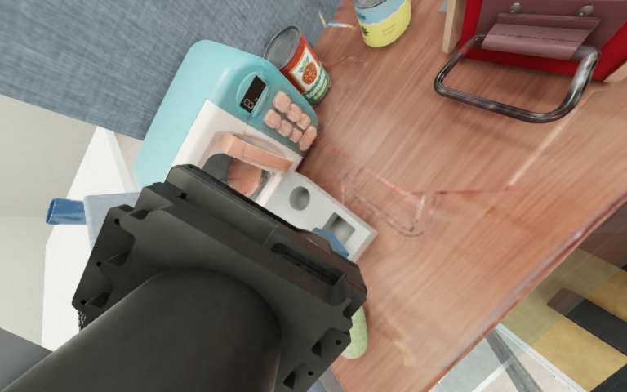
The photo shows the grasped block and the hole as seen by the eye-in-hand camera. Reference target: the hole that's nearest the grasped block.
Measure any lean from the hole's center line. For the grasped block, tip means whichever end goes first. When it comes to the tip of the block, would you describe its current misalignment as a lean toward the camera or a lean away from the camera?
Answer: Toward
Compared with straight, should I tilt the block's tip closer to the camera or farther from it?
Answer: Farther from the camera.
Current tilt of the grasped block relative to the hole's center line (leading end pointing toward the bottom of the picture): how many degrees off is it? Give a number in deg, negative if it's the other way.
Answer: 11
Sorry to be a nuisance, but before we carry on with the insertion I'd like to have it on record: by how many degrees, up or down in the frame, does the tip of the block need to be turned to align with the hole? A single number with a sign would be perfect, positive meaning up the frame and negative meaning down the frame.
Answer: +11°
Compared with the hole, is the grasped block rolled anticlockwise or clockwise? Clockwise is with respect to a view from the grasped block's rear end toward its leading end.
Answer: clockwise
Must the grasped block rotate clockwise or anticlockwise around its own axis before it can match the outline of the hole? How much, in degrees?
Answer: 5 degrees anticlockwise
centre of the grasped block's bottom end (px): [331, 253]
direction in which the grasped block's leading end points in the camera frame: [0.62, 0.31, 0.72]
